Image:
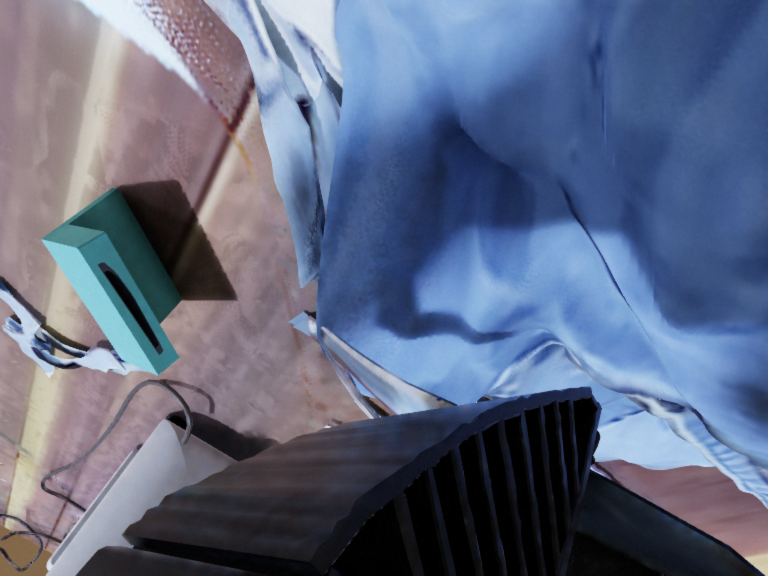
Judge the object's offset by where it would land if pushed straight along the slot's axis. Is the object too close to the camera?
No.
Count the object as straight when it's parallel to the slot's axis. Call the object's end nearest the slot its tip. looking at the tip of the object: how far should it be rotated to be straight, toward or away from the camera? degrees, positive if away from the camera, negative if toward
-31°
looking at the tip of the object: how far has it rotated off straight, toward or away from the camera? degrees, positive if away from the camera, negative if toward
+31°
